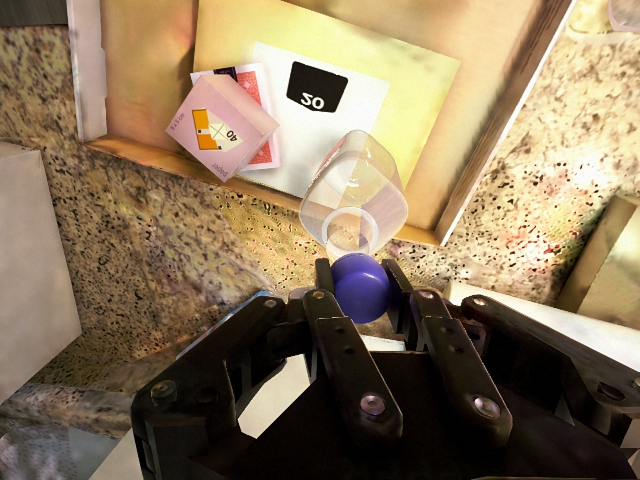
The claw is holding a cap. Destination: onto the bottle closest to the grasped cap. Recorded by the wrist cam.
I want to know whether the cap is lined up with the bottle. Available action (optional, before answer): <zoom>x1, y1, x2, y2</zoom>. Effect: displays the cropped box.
<zoom>270, 220, 400, 350</zoom>
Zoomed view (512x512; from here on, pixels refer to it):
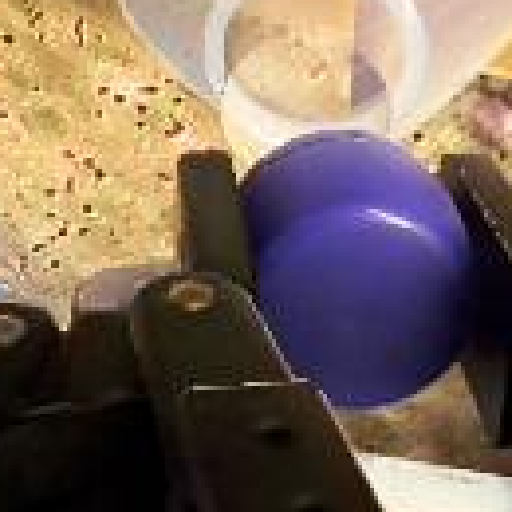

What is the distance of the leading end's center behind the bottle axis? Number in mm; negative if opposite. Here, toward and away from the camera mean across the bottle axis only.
11.6

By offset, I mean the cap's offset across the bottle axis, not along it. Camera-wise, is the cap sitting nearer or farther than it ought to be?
farther

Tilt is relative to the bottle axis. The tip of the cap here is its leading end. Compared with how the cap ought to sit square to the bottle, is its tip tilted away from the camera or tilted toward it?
Away from the camera

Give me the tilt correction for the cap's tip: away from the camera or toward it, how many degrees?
Toward the camera, 5°

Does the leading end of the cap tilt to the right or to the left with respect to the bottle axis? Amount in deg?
left, 10 degrees

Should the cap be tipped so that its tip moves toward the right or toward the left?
Its tip should move toward the right.

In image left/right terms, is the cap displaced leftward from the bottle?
No

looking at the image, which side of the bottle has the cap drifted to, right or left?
right

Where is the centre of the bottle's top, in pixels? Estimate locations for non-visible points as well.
[305, 114]

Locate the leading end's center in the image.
[334, 225]

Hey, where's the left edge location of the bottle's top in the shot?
[220, 105]

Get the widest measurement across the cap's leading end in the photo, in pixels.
222 px

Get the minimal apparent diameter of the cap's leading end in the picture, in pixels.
192 px

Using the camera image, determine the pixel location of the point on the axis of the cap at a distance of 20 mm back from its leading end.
[358, 307]

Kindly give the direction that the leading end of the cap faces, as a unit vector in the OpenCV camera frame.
[-0.04, -0.38, 0.93]

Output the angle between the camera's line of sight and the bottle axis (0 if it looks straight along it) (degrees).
29 degrees

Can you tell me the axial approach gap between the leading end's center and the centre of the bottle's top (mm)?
8.4 mm

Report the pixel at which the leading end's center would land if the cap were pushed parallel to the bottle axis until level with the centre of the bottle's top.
[336, 191]

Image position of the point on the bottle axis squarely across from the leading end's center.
[302, 145]
